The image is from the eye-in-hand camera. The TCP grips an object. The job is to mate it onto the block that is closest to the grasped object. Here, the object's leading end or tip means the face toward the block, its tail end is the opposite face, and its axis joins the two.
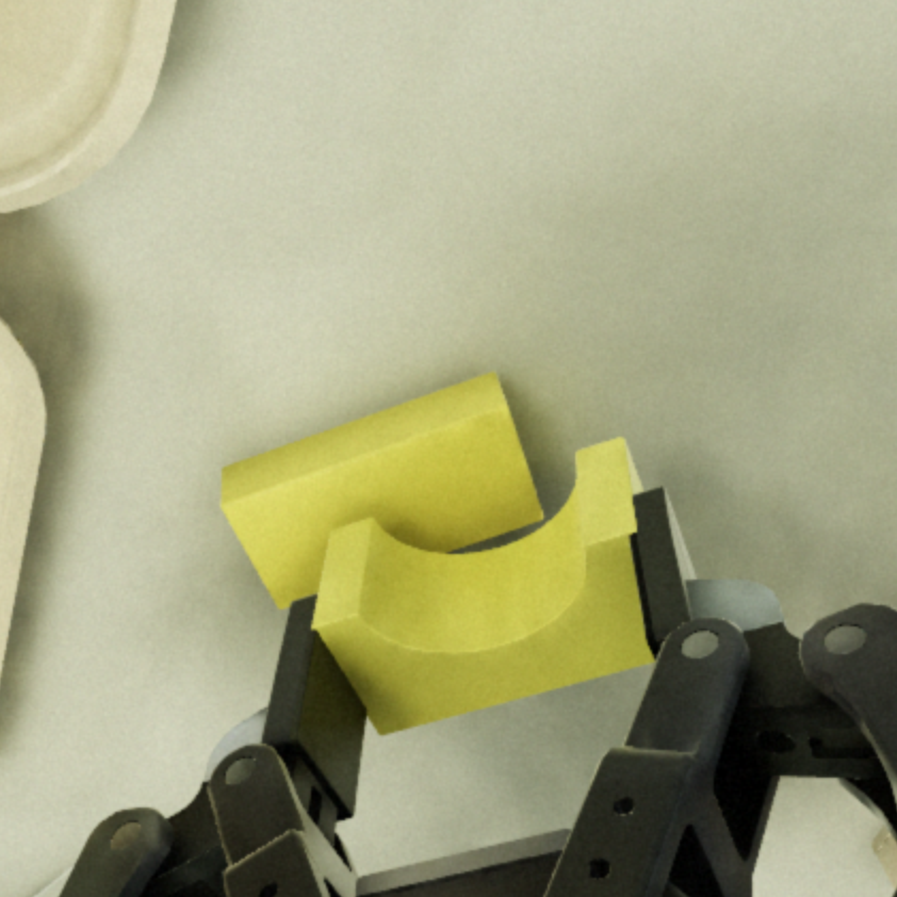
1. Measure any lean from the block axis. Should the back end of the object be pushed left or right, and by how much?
Right, 9.8°
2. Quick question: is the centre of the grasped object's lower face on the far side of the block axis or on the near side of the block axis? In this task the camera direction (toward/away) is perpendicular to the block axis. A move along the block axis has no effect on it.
far side
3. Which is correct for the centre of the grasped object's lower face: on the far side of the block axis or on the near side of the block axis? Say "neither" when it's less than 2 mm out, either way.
far side
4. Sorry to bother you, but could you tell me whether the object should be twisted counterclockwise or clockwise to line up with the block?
Clockwise
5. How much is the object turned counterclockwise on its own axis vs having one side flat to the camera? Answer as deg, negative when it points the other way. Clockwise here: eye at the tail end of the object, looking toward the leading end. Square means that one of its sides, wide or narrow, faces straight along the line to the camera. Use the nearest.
21.2
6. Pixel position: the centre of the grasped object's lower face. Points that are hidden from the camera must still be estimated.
(499, 542)
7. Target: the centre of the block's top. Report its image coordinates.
(387, 513)
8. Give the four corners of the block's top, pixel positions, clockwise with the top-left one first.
(217, 506), (508, 403), (547, 521), (278, 613)
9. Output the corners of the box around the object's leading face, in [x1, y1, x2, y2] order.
[329, 434, 666, 635]
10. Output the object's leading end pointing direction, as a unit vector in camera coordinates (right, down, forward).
[0.02, -0.64, 0.77]
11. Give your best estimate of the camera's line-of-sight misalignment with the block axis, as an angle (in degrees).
34.8°
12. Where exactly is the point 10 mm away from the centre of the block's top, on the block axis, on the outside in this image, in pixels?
(392, 542)
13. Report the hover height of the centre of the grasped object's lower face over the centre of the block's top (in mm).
12.6 mm
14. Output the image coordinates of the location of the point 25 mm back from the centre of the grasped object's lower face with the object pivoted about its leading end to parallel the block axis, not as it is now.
(522, 624)
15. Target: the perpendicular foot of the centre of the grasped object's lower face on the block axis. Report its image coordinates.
(393, 550)
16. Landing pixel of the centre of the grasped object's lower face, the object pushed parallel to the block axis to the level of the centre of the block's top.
(488, 506)
